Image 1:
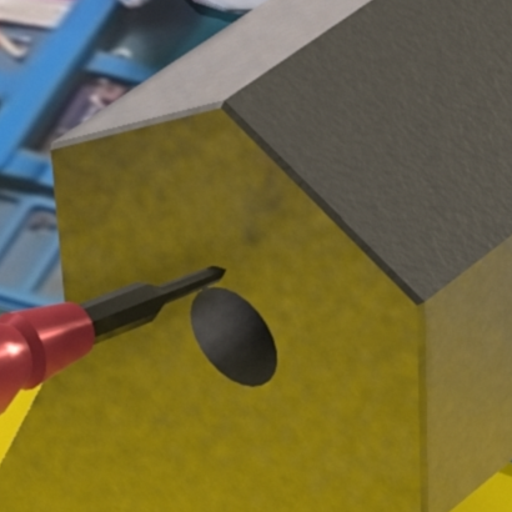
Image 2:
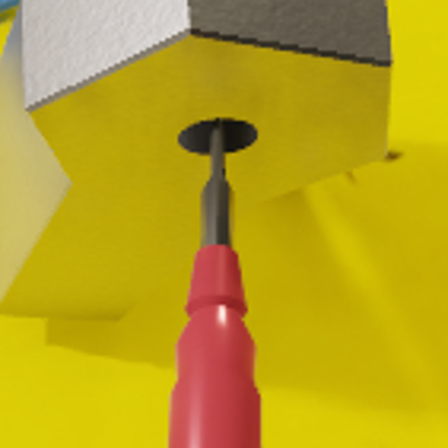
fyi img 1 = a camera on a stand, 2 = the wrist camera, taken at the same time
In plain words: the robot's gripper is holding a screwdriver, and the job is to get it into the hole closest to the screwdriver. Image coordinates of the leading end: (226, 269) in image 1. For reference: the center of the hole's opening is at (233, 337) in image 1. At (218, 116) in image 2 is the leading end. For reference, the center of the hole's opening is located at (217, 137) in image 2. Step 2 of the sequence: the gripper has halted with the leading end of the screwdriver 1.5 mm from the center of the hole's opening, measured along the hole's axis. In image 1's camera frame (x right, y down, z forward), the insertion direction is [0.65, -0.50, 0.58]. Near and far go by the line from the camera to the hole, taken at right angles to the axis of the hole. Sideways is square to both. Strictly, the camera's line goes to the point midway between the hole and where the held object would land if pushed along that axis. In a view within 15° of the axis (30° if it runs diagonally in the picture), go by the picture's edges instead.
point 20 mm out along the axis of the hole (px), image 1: (91, 442)
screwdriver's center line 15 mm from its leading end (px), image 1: (113, 314)
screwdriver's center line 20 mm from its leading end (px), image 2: (216, 256)
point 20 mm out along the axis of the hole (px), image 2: (227, 283)
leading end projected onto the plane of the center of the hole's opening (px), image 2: (217, 104)
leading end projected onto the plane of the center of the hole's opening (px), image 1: (237, 261)
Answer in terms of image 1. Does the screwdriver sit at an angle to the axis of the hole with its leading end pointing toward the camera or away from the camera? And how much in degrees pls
7.2 deg away
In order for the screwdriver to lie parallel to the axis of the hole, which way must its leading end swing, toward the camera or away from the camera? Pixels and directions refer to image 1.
toward
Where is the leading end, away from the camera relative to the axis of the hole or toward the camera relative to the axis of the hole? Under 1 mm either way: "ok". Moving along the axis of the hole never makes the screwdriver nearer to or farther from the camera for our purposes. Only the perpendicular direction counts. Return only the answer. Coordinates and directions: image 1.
toward
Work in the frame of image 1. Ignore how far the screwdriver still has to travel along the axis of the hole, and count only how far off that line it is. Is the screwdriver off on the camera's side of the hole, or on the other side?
the camera's side
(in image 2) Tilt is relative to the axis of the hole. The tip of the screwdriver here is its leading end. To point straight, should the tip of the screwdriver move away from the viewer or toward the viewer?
toward
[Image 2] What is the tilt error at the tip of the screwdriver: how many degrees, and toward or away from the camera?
11.9° away from the camera
